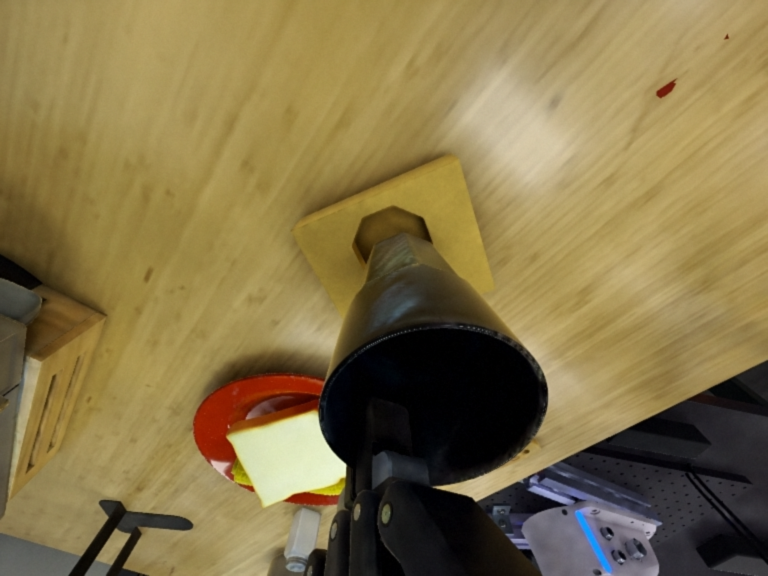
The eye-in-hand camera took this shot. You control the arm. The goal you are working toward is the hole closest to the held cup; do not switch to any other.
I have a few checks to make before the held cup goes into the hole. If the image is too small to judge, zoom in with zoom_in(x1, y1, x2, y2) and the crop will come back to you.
zoom_in(180, 190, 520, 530)
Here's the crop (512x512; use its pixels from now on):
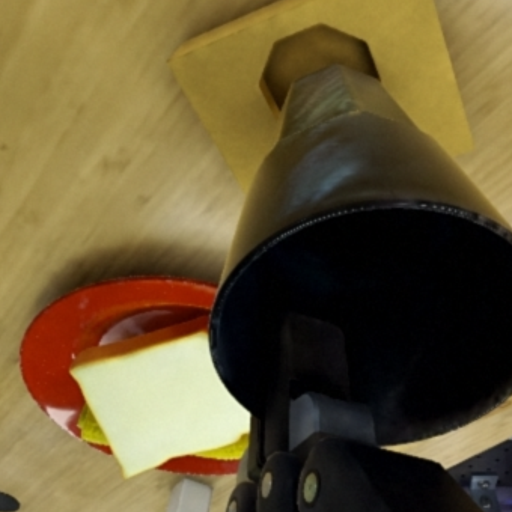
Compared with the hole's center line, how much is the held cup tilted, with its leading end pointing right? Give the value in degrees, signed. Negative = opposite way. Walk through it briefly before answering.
Leading end at [334, 117]
50 mm back along its center line: [344, 168]
If it were straight, that would be at [336, 174]
The difference has a component of 8.0 px right
At about 2.6 px/mm, that's 8.0 / 2.6 = 3.1 mm
Its back end leans asin(3.1 / 50) = 4° that way, so its leading end points left
=> -4
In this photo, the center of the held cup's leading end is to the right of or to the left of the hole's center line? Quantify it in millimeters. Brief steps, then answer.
Leading end at [334, 117], hole at [320, 84]
Gap along the axis ≈ 6.9 mm
Pushed straight in, it lands at [334, 111]
Its miss has a component of 14.2 px right
Scale that way ≈ 2.05 px/mm
Offset = 14.2 / 2.05 = 6.9 mm
=> 6.9 mm right
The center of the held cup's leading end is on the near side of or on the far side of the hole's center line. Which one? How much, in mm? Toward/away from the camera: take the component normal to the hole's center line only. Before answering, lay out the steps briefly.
Leading end at [334, 117], hole at [320, 84]
Gap along the axis ≈ 6.9 mm
Pushed straight in, it lands at [334, 111]
Its miss has a component of 26.9 px to the far side
Scale that way ≈ 1.89 px/mm
Offset = 26.9 / 1.89 = 14.2 mm
=> 14.2 mm to the far side
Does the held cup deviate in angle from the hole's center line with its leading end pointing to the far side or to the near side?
Far side
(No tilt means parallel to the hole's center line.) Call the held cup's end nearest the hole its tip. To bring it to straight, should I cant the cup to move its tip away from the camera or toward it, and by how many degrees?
Tip toward the camera, 3°
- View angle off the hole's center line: 22°
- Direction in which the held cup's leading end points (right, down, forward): [-0.02, -0.45, 0.89]
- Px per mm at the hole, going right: 2.1
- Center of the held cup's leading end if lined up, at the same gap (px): [319, 90]
